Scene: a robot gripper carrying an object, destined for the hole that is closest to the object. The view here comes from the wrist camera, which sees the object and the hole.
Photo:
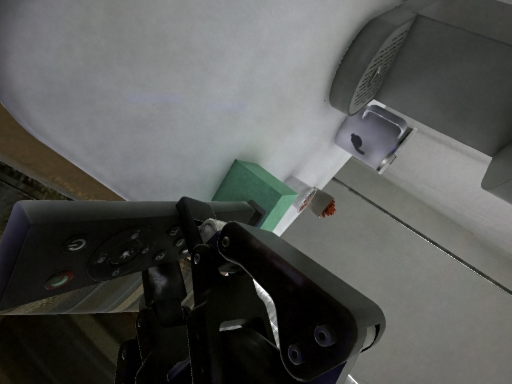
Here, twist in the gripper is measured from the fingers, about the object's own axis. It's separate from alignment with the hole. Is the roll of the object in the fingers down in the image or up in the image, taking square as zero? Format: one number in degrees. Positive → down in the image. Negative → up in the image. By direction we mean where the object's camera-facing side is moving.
-9

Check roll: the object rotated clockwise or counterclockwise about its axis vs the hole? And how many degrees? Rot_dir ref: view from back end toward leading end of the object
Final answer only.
Counterclockwise, 1 degree

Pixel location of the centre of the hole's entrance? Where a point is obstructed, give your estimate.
(243,226)

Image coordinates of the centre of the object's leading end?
(239,221)

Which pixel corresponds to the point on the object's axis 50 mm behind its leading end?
(203,227)

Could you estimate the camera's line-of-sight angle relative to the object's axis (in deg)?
32 degrees

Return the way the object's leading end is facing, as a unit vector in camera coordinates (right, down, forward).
[0.46, 0.04, 0.89]

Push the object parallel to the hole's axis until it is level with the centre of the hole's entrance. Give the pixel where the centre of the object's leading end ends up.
(240,221)
